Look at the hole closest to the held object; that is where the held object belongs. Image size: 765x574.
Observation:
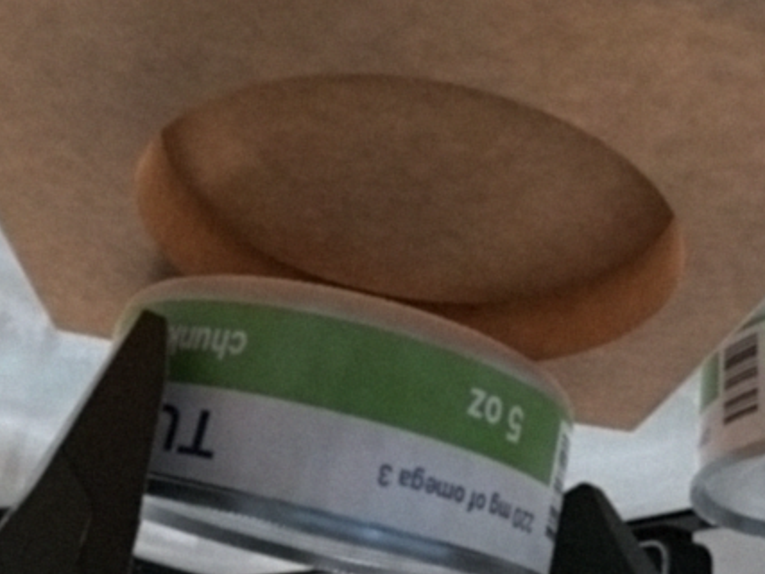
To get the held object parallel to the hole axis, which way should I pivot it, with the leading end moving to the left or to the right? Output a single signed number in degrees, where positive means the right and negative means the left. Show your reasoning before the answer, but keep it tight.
Leading end at (348, 364)
30 mm back along its center line: (309, 525)
If it were straight, that would be at (319, 524)
The difference has a component of 9.9 px to the left
At about 5.83 px/mm, that's 9.9 / 5.83 = 1.7 mm
Its back end leans asin(1.7 / 30) = 3° that way, so its leading end points to the right
Answer: -3
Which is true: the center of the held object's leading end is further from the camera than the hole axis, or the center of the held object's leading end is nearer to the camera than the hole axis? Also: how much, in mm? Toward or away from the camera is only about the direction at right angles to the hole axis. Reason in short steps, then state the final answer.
Leading end at (348, 364), hole at (404, 254)
Gap along the axis ≈ 6.8 mm
Pushed straight in, it lands at (355, 330)
Its miss has a component of 81.9 px further from the camera
Scale that way ≈ 2.62 px/mm
Offset = 81.9 / 2.62 = 31.3 mm
Answer: 31.3 mm further
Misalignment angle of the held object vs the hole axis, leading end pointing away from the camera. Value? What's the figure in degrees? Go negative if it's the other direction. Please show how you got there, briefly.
If it were straight, the held object would be seen about 68° from end-on
It's seen about 75° from end-on
Its back end leans 75 - 68 = 7° further from the camera, so its leading end points nearer to the camera
Answer: -7
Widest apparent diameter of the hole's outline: 555 px
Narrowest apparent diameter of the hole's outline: 283 px
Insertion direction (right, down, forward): [0.16, -0.88, 0.45]
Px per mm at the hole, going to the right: 6.5
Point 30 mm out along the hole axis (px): (373, 440)
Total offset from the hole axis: 31.9 mm
